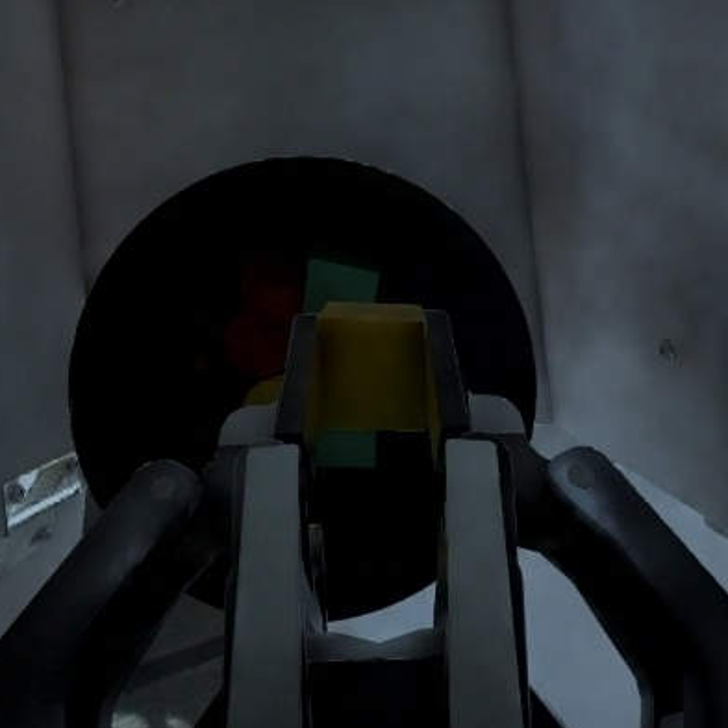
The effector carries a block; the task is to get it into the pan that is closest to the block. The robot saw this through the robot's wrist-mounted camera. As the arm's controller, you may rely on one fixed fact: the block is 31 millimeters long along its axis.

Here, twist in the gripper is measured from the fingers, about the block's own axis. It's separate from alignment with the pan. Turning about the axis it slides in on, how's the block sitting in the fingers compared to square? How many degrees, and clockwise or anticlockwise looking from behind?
3.7 degrees clockwise

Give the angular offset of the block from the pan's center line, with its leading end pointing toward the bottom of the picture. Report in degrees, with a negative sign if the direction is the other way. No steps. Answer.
-9.3

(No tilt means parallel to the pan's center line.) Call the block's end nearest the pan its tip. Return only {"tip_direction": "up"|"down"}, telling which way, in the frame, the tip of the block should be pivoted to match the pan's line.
{"tip_direction": "down"}

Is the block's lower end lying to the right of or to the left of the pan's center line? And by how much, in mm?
Right, 25.0 mm

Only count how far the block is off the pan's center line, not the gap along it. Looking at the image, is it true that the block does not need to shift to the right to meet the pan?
Yes

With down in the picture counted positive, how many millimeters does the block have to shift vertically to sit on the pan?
15.8 mm

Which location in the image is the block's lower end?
[372, 349]

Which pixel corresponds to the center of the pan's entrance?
[305, 388]

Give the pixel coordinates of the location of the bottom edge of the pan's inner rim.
[304, 618]

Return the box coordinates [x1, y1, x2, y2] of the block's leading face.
[324, 301, 421, 395]

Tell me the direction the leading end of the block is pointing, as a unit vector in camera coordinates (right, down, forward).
[-0.03, -0.15, 0.99]

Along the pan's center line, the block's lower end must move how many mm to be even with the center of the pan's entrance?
Hard to tell from nearly end-on: about 5 to 24 mm. A look from the side would settle it.

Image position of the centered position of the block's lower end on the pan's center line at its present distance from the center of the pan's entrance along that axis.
[297, 396]

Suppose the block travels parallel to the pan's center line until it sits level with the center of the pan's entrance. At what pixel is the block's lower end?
[372, 345]

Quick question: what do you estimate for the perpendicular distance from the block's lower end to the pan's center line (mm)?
29.6 mm
